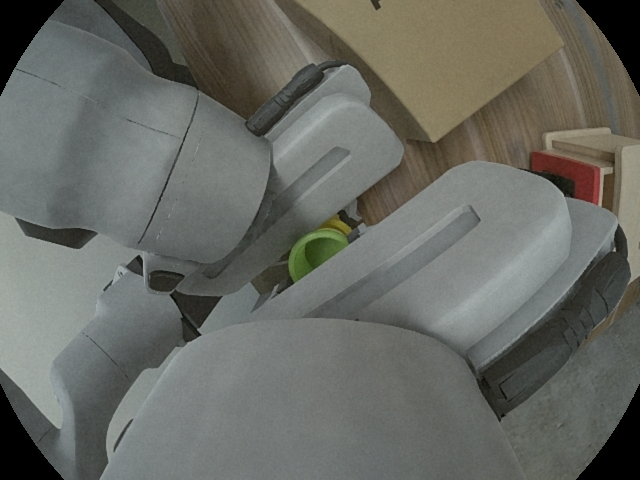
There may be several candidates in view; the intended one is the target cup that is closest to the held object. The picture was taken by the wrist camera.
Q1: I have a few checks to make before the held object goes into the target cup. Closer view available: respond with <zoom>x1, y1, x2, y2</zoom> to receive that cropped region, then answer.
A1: <zoom>280, 170, 390, 280</zoom>
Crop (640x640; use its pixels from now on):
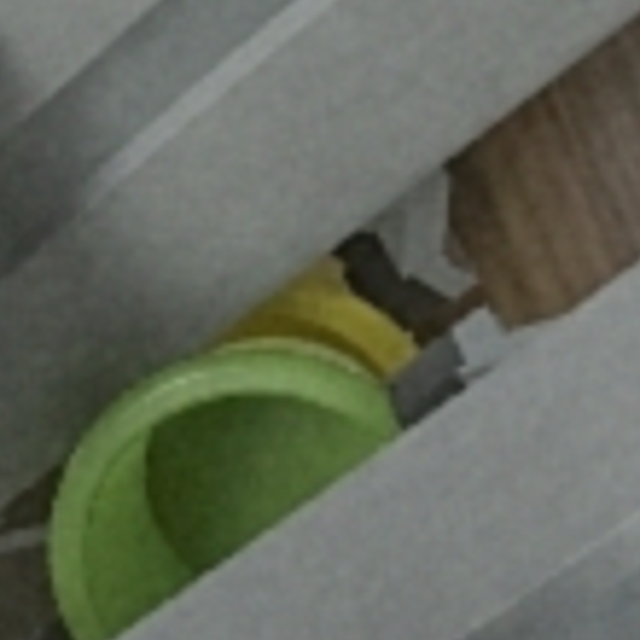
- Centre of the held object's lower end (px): [276, 473]
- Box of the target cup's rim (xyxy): [120, 314, 415, 581]
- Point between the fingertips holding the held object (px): [258, 542]
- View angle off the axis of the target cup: 28°
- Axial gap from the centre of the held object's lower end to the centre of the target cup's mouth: 9 mm
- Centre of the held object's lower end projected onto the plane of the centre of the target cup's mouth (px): [283, 443]
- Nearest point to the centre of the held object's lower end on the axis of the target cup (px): [258, 483]
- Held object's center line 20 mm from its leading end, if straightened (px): [258, 544]
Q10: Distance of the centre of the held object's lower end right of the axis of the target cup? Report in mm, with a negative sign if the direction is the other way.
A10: +2
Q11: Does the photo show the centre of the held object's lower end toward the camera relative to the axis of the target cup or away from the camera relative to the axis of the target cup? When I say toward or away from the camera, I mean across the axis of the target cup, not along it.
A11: Toward
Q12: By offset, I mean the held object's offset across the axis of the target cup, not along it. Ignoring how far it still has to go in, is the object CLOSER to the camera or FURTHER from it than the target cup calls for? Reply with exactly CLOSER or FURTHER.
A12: CLOSER
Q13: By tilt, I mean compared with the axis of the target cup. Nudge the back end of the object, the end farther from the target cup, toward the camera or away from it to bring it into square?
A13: Away from it
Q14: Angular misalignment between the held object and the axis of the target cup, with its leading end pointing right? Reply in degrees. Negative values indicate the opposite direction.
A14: -1
